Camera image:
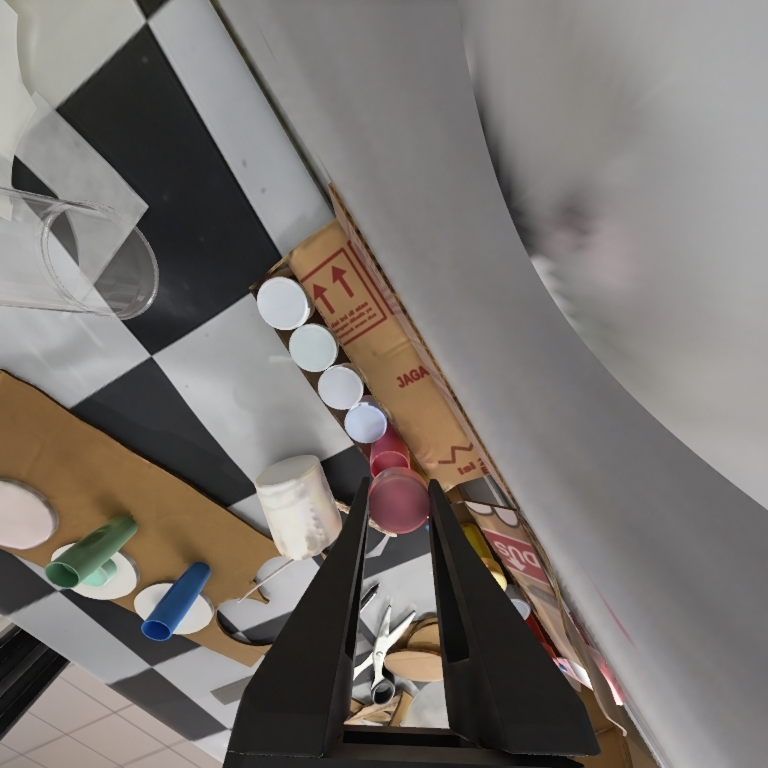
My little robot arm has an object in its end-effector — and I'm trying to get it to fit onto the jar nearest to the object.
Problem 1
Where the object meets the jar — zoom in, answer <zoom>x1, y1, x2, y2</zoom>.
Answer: <zoom>340, 400, 500, 560</zoom>
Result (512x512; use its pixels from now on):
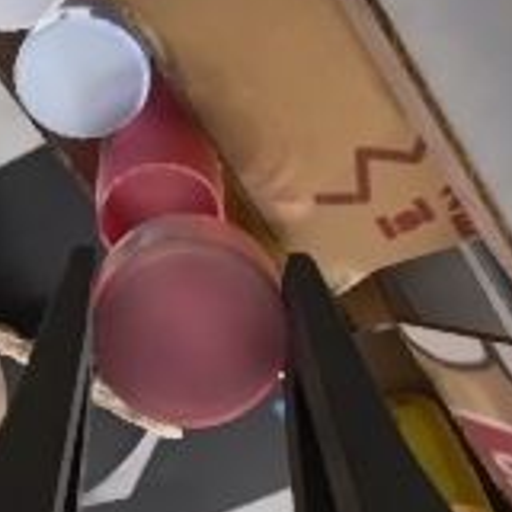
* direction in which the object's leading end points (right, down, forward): [0.02, -0.09, 1.00]

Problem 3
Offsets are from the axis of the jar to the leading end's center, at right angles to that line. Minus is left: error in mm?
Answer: 4 mm

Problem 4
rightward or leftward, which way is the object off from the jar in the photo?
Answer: rightward
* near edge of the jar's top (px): (157, 162)
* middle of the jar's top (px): (160, 219)
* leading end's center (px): (187, 303)
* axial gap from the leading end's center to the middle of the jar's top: 28 mm

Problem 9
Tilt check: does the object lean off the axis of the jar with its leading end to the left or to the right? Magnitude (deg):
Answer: right, 0.4°

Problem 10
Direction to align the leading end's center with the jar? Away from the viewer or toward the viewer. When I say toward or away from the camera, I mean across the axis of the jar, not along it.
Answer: away

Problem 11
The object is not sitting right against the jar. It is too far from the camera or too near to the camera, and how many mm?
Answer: Too near to the camera, by 4 mm.
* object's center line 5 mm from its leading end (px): (188, 320)
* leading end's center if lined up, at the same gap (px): (164, 323)
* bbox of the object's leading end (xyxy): [93, 212, 282, 392]
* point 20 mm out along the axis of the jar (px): (163, 289)
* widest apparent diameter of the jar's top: 128 px
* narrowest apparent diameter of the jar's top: 110 px
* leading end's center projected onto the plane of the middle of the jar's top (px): (179, 201)
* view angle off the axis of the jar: 34.7°

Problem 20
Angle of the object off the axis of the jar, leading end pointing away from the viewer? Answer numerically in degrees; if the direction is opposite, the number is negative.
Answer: 11.1

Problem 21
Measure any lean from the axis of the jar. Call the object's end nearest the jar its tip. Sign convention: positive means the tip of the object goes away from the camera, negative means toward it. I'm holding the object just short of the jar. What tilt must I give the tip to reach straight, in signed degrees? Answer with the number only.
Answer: -11.1
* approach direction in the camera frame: [0.00, -0.28, 0.96]
